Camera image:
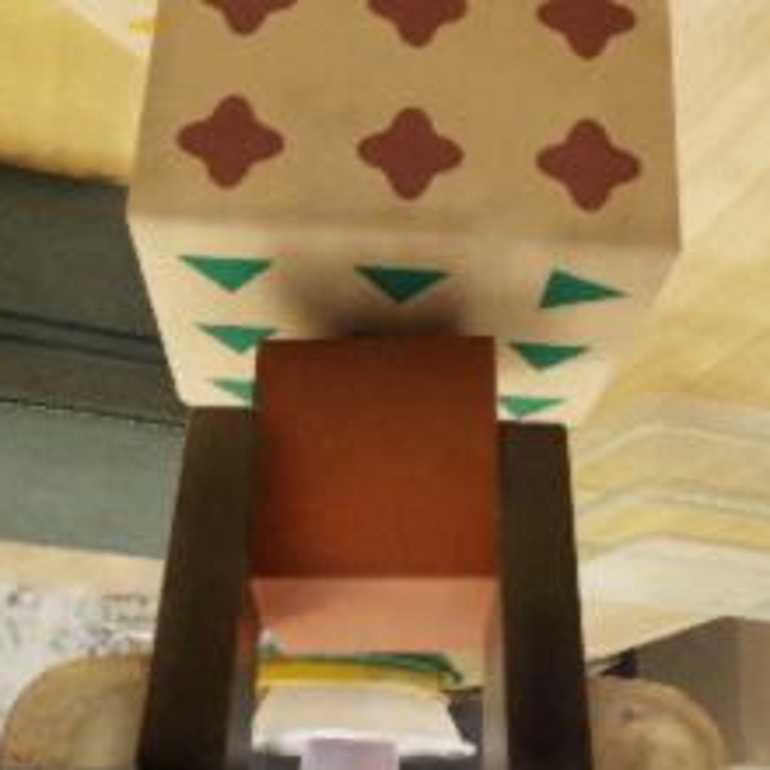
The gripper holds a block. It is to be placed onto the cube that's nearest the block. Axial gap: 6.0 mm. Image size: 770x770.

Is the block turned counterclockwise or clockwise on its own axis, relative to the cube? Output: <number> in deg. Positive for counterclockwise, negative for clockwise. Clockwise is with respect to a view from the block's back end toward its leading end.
+7.9
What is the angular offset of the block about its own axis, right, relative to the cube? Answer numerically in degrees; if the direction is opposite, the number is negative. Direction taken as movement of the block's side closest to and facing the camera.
-7.9
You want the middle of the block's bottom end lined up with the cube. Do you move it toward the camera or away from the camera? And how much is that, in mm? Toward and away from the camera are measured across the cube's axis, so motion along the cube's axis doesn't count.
away, 1.4 mm
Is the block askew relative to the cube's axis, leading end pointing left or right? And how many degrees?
left, 1.1°
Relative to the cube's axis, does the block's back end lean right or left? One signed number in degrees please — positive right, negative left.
+1.1
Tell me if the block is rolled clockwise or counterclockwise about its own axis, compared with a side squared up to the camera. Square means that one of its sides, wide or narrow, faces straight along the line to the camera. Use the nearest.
counterclockwise
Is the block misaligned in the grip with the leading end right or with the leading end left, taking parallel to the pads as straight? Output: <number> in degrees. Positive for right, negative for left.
-0.6
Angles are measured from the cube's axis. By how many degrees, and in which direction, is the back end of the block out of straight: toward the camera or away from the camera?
6.3°, toward the camera
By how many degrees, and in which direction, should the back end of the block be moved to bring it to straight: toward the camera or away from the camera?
6.3°, away from the camera
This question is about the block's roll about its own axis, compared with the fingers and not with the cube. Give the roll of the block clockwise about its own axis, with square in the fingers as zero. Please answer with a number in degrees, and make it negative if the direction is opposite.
-6.2
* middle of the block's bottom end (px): [386, 390]
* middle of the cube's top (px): [392, 345]
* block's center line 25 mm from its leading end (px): [378, 614]
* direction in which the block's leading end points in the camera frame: [0.02, -0.86, 0.51]
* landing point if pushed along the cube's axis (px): [388, 340]
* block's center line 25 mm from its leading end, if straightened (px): [373, 620]
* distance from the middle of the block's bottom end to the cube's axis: 1.5 mm
